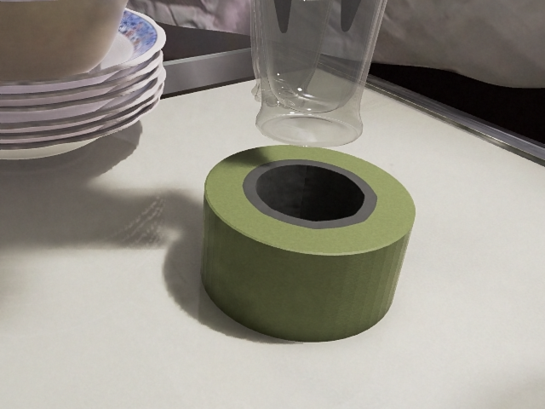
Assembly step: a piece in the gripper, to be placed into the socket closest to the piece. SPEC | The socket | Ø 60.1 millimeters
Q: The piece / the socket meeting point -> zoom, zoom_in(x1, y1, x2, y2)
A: zoom_in(110, 0, 440, 330)
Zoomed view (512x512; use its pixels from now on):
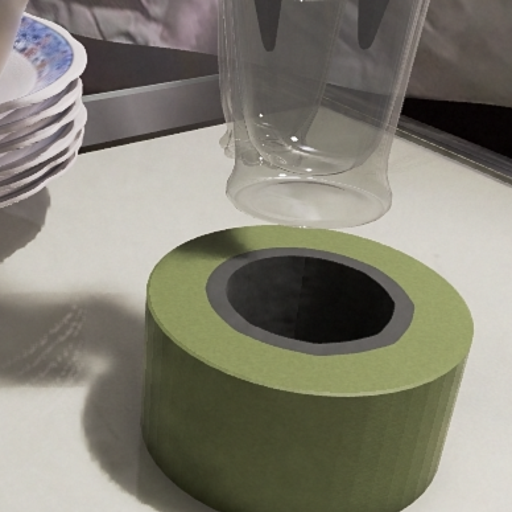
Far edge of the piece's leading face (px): [313, 179]
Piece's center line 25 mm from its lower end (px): [313, 130]
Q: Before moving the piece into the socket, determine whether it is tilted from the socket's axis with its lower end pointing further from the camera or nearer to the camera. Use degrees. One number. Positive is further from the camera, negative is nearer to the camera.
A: -5
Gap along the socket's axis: 30.9 mm
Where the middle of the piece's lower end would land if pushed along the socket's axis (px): [297, 280]
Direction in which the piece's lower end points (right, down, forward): [-0.05, 0.90, 0.43]
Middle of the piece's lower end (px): [308, 202]
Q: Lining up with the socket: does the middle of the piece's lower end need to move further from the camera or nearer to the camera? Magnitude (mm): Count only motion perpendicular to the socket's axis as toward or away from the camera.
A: 10.1 mm nearer
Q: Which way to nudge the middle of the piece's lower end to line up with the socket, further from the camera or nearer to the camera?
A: Nearer
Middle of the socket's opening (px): [310, 296]
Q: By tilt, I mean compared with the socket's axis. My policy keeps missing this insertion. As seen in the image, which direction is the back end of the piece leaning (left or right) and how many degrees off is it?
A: Left, 4 degrees
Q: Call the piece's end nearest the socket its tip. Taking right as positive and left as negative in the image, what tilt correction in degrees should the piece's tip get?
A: -4°
